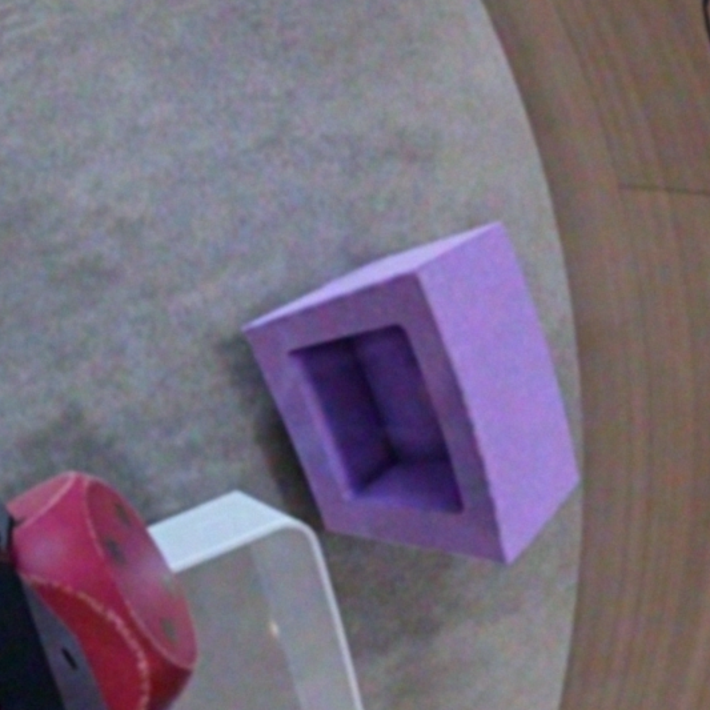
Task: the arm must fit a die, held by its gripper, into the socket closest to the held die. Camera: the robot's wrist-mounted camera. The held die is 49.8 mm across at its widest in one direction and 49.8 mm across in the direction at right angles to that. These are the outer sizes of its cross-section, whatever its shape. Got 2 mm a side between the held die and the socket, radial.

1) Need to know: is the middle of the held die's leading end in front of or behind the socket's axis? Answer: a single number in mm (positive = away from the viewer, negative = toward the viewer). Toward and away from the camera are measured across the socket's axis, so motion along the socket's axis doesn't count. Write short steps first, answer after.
Leading end at (146, 570), socket at (371, 425)
Gap along the axis ≈ 82.7 mm
Pushed straight in, it lands at (400, 402)
Its miss has a component of 37.5 px toward the viewer
Scale that way ≈ 2.26 px/mm
Offset = 37.5 / 2.26 = 16.6 mm
Answer: -16.6

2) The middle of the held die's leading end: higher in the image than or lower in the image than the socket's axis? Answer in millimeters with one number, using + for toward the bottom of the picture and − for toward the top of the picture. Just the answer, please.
-0.4

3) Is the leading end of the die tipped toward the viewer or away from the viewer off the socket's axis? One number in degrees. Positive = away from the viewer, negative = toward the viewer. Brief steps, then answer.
If it were straight, the die would be seen about 77° from end-on
It's seen about 105° from end-on
Its back end leans 105 - 77 = 28° away from the viewer, so its leading end points toward the viewer
Answer: -28
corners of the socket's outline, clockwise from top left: (283, 351), (402, 321), (466, 515), (343, 500)
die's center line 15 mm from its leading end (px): (88, 602)
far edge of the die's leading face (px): (168, 559)
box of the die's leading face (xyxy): [80, 471, 202, 675]
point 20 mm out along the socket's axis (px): (324, 457)
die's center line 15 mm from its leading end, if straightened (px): (85, 606)
